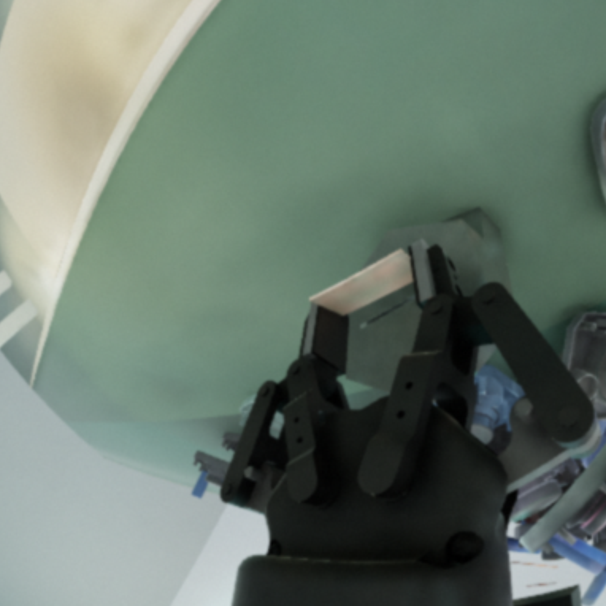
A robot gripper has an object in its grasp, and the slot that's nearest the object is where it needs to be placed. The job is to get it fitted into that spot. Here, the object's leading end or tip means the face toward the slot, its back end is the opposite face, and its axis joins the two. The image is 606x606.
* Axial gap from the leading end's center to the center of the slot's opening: 19 mm
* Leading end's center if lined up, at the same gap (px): [378, 291]
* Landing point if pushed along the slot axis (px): [407, 307]
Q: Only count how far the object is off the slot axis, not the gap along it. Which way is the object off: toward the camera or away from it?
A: Toward the camera, 4 mm.
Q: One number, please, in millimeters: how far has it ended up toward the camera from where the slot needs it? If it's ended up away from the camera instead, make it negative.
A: +4 mm
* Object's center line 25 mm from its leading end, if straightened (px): [346, 277]
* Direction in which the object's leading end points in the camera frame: [0.66, 0.45, 0.61]
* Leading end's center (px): [383, 295]
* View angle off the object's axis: 39°
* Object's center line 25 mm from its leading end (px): [351, 278]
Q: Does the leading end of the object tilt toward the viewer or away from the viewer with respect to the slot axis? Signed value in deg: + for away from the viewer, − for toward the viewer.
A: +8
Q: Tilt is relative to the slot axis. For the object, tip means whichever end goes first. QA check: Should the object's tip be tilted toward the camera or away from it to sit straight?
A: The tip should be tilted 8° toward the camera.
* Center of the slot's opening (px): [402, 303]
